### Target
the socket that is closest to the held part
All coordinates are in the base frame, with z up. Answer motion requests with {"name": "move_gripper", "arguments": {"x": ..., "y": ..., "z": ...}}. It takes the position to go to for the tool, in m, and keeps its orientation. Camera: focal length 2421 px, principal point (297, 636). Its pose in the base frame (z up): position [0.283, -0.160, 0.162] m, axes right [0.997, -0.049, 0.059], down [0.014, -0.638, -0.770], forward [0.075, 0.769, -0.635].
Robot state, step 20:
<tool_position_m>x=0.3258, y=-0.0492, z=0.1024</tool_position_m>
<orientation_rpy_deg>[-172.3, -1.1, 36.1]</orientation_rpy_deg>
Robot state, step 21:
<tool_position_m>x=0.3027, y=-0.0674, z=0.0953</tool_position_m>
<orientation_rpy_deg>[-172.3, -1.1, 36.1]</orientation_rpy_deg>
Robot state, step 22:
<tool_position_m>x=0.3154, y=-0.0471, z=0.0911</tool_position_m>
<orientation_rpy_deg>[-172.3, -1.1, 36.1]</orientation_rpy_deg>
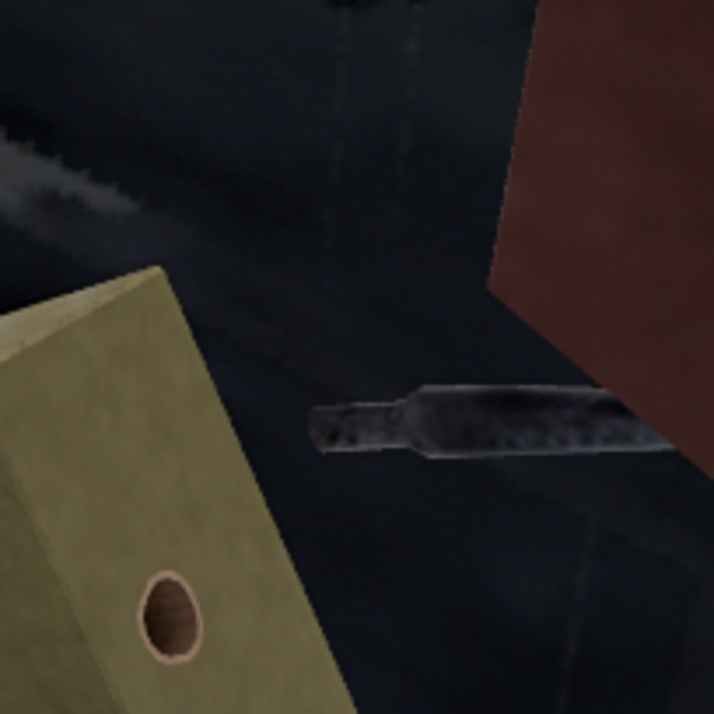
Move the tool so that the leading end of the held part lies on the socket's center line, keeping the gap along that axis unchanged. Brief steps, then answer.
Now at x=0.3154, y=-0.0471, z=0.0911
Move by x=-0.0001, y=-0.0083, z=-0.0069
x: 0.3154 - 0.0001 = 0.3153
y: -0.0471 - 0.0083 = -0.0554
z: 0.0911 - 0.0069 = 0.0842
Answer: {"name": "move_gripper", "arguments": {"x": 0.3153, "y": -0.0554, "z": 0.0842}}

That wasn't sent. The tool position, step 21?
x=0.3027, y=-0.0674, z=0.0953
